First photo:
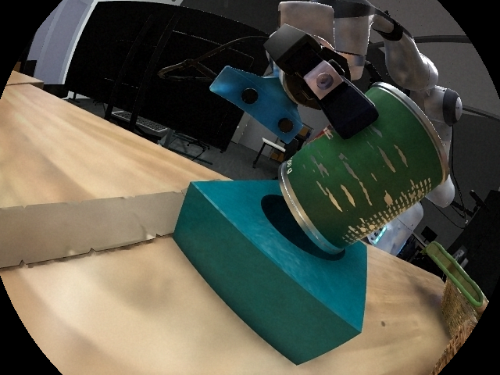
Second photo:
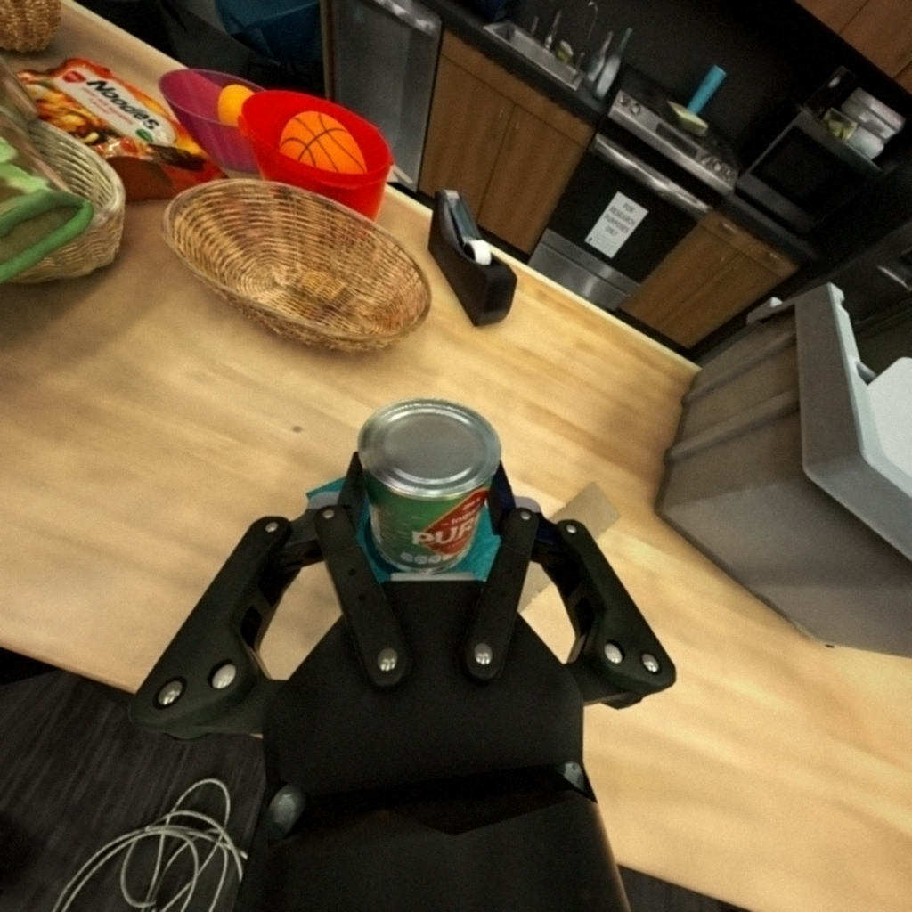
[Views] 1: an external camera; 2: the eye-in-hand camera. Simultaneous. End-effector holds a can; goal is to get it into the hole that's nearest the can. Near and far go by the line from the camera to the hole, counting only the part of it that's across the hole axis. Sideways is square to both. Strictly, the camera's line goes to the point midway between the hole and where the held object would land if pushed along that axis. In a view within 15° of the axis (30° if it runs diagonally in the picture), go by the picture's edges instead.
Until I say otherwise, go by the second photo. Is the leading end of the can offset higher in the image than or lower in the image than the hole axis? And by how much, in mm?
Higher, 0.3 mm
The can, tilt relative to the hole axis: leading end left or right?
Right
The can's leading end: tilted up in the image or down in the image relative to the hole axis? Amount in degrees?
Down, 20 deg
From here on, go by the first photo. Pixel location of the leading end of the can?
(314, 205)
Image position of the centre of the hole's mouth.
(305, 223)
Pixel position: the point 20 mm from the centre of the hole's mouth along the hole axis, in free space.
(322, 199)
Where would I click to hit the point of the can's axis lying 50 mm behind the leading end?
(378, 158)
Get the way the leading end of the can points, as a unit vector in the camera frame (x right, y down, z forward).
[-0.63, 0.56, 0.53]
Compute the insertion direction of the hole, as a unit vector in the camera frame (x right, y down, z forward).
[-0.44, 0.83, 0.34]
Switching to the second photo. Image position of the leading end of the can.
(424, 523)
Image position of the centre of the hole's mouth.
(415, 527)
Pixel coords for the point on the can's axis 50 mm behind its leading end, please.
(429, 474)
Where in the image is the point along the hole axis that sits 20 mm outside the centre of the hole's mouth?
(420, 522)
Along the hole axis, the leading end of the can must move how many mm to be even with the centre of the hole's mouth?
14.2 mm
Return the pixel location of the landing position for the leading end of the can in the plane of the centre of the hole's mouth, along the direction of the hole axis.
(420, 527)
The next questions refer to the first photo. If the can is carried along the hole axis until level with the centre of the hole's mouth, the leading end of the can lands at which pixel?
(302, 223)
